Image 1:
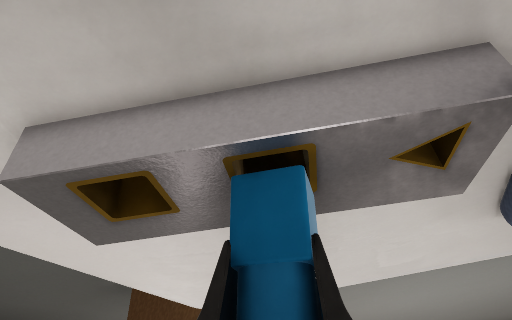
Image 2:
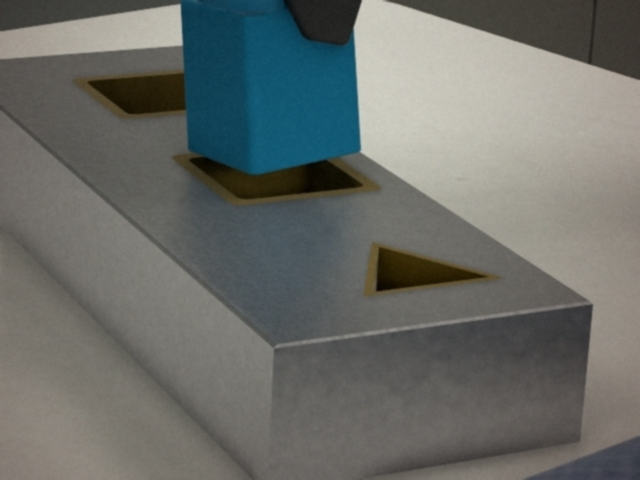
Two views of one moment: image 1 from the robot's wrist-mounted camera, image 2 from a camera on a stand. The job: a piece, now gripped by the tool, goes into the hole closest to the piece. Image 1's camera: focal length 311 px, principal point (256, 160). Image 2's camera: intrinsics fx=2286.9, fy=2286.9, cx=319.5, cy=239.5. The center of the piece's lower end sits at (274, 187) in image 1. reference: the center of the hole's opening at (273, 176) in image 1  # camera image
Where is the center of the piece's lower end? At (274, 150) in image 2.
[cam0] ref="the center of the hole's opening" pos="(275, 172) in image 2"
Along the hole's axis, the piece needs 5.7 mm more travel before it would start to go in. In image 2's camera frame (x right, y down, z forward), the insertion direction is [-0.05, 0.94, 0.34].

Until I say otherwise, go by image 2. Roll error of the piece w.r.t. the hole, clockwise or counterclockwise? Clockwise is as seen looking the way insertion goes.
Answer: counterclockwise
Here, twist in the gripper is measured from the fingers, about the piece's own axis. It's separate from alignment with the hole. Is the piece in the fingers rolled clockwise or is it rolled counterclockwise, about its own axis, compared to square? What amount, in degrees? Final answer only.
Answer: counterclockwise, 6 deg
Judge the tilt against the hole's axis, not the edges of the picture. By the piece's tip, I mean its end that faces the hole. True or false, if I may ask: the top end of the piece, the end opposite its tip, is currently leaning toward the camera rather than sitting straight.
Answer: False
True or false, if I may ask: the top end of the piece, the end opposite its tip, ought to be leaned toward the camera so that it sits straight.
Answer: True
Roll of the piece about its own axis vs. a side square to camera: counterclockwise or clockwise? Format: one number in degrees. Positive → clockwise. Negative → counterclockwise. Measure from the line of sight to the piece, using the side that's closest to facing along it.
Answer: -31
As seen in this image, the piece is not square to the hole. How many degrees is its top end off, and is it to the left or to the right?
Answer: 5 degrees, to the left
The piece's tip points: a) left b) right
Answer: b
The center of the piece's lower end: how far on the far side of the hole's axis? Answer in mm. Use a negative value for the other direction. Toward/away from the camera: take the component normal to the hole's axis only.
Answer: 0
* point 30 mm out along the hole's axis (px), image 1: (281, 235)
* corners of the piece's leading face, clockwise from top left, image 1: (229, 175), (303, 163), (314, 196), (251, 205)
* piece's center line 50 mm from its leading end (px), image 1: (280, 303)
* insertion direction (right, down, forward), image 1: [-0.07, -0.79, 0.61]
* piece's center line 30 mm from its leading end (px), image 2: (267, 32)
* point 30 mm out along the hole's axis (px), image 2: (280, 56)
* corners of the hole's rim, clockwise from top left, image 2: (186, 158), (307, 146), (366, 186), (240, 200)
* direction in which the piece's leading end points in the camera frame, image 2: [0.05, 0.95, 0.30]
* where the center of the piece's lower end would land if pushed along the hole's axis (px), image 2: (273, 172)
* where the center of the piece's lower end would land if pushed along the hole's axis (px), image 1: (273, 177)
